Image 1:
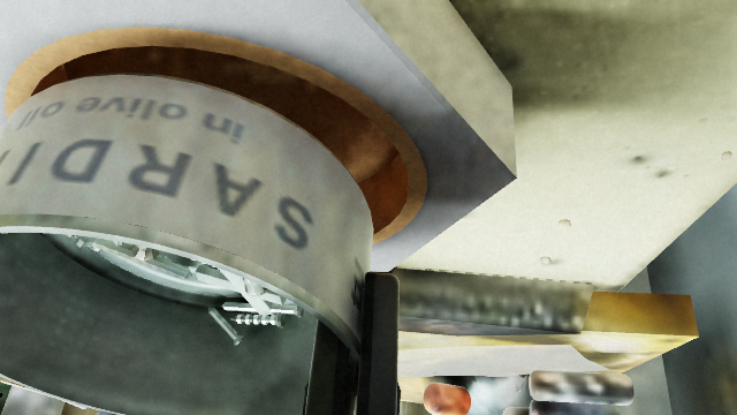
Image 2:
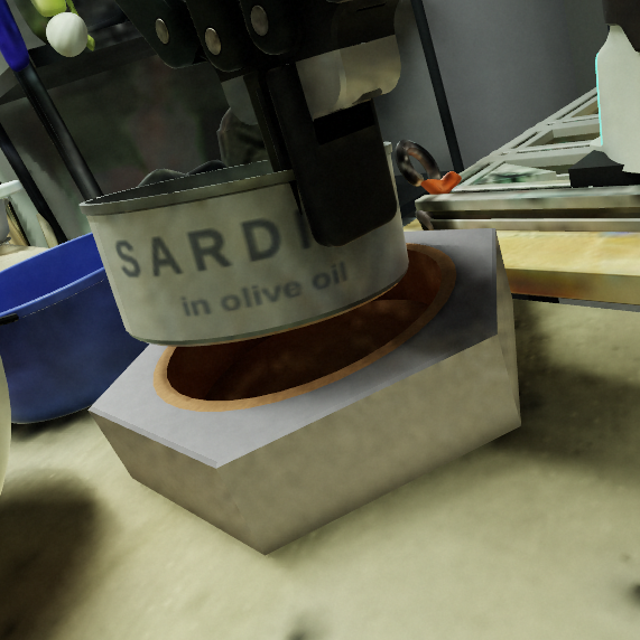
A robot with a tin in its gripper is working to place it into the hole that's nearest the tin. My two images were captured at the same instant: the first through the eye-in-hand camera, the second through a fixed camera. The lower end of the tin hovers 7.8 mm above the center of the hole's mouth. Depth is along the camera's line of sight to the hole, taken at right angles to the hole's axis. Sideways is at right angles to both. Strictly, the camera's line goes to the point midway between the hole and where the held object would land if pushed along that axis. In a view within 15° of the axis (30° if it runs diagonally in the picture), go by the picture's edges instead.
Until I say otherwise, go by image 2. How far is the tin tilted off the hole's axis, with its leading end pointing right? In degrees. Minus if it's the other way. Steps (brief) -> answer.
Leading end at (271, 292)
30 mm back along its center line: (245, 188)
If it were straight, that would be at (228, 195)
The difference has a component of 18.3 px right
At about 3.7 px/mm, that's 18.3 / 3.7 = 4.9 mm
Its tail end leans asin(4.9 / 30) = 9° that way, so its leading end points left
Answer: -9
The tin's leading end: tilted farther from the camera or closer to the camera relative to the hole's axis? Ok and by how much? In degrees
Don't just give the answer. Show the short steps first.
Leading end at (271, 292)
30 mm back along its center line: (245, 188)
If it were straight, that would be at (228, 195)
The difference has a component of 1.5 px farther from the camera
At about 0.61 px/mm, that's 1.5 / 0.61 = 2.5 mm
Its tail end leans asin(2.5 / 30) = 5° that way, so its leading end points closer to the camera
Answer: 5° closer
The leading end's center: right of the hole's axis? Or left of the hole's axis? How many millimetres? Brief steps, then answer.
Leading end at (271, 292), hole at (302, 312)
Gap along the axis ≈ 7.8 mm
Pushed straight in, it lands at (281, 315)
Its miss has a component of 20.7 px left
Scale that way ≈ 3.42 px/mm
Offset = 20.7 / 3.42 = 6.1 mm
Answer: 6.1 mm left
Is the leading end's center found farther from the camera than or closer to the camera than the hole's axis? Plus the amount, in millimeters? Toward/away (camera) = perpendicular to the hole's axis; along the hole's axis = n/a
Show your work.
Image 2: leading end at (271, 292), hole at (302, 312)
Image 1: leading end at (198, 213), hole at (229, 178)
Let g be the gap along the axis, d the offset away from image 2's camera, and s the offset to the right in image 2
s ≈ -6.1 mm
In image 2 it looks 8.8 mm out along the axis: 0.93 g + 0.37 d + 0.01 s = 8.8
In image 1 it looks -5.0 mm across the axis (right is positive): -0.99 d + 0.14 s = -5.0
Solving: g = 7.9 mm, d = 4.2 mm
Answer: 4.2 mm farther
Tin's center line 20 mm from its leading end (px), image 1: (172, 289)
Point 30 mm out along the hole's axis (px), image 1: (200, 303)
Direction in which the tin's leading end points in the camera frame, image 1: [0.08, -0.78, 0.62]
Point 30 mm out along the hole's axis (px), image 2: (262, 216)
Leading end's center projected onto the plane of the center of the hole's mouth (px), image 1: (205, 184)
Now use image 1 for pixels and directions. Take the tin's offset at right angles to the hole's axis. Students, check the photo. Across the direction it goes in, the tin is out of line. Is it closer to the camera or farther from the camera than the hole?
Farther
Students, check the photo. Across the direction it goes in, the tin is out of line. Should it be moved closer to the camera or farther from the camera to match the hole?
Closer
